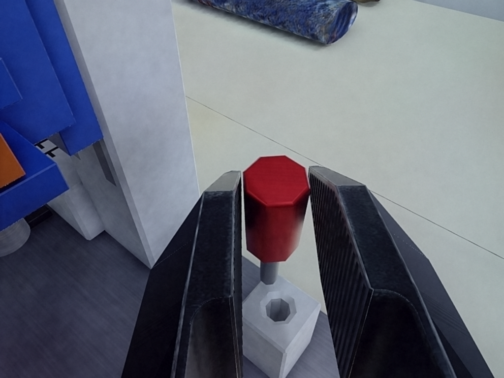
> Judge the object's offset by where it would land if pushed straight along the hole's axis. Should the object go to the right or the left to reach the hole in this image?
The right

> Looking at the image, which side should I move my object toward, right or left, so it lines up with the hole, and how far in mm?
Right, 4.6 mm

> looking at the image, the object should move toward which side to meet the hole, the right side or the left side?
the right side

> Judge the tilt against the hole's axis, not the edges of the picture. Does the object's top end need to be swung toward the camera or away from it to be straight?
The top end needs to be swung away from the camera.

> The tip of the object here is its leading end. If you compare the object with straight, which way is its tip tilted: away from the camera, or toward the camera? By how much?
Away from the camera, 8 degrees

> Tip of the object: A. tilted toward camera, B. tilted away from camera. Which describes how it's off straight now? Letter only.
B

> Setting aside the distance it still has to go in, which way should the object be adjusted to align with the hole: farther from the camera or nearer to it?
Nearer

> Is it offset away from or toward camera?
Away
